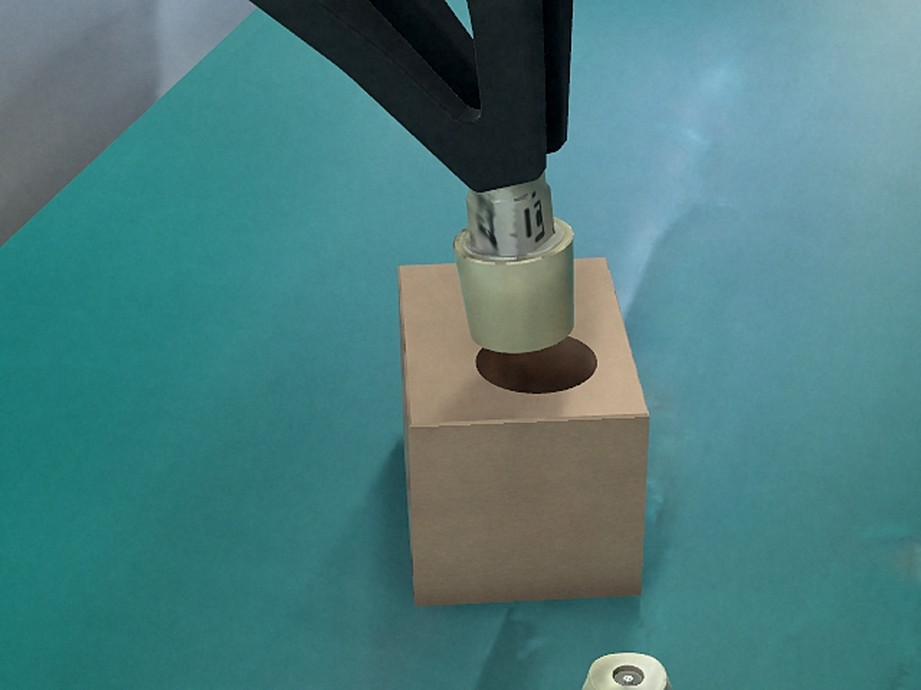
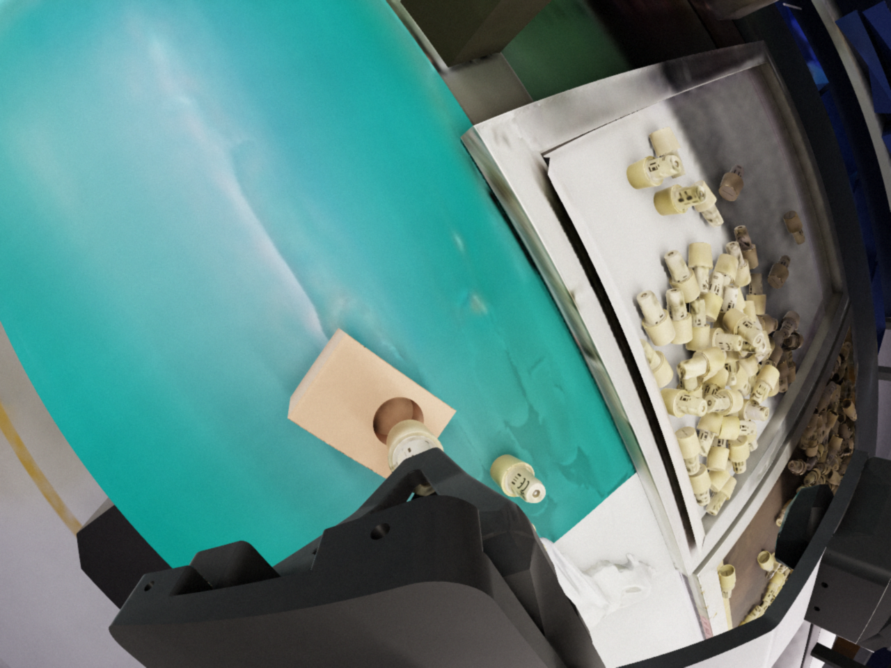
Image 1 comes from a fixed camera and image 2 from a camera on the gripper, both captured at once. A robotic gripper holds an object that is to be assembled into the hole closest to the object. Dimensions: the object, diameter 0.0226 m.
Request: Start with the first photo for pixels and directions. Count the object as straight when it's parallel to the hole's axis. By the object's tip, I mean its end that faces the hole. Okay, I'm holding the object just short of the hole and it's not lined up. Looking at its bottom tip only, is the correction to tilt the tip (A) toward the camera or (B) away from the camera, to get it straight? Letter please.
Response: B

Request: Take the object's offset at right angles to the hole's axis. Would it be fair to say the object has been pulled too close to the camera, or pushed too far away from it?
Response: pulled

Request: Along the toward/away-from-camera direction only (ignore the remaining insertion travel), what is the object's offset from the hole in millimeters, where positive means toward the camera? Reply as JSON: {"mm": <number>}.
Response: {"mm": 5}

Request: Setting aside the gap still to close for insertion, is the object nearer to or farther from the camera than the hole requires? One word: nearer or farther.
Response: nearer

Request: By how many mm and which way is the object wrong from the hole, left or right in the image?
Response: 3 mm left

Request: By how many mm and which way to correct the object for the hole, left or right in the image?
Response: 3 mm right

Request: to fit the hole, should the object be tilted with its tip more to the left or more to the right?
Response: left
